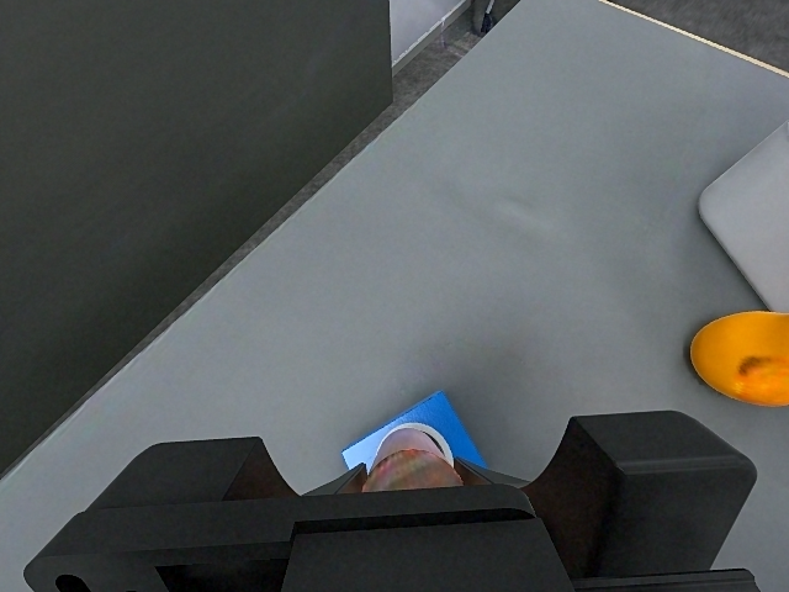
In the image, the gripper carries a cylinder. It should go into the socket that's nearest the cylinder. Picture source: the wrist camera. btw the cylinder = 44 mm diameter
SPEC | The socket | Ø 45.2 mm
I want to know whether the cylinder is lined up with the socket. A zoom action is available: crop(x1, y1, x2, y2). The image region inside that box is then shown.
crop(350, 380, 490, 520)
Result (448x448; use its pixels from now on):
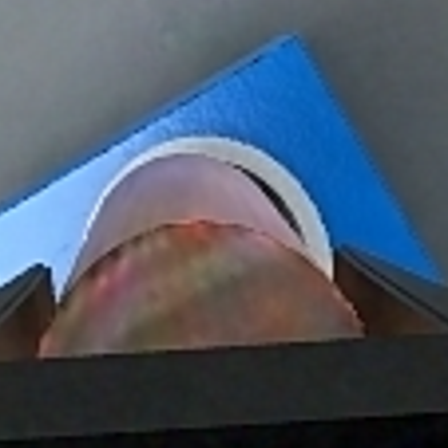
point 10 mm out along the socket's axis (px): (207, 283)
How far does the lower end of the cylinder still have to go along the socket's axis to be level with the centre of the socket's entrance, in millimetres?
Can't tell exactly from nearly end-on: probably 0 to 20 mm. A look from the side would help.
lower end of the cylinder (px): (187, 263)
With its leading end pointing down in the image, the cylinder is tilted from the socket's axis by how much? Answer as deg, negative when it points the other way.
0.8
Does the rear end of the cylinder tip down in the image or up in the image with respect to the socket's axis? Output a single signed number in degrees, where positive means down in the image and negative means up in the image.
-0.8
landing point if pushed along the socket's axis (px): (186, 261)
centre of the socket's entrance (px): (206, 272)
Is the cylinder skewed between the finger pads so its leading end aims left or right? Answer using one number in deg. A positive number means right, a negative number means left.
-0.2
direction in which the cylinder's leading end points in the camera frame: [0.02, 0.33, 0.94]
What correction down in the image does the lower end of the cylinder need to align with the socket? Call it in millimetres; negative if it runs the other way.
2
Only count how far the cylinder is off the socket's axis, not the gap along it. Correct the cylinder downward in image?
Yes
